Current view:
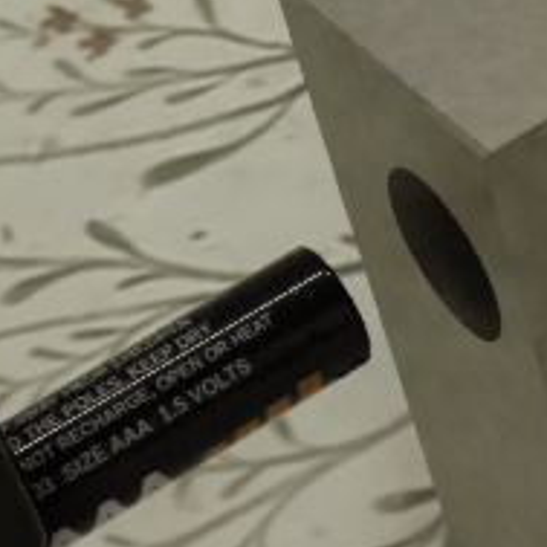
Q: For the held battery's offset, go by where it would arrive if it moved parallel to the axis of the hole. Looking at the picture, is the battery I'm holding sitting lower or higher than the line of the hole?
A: higher
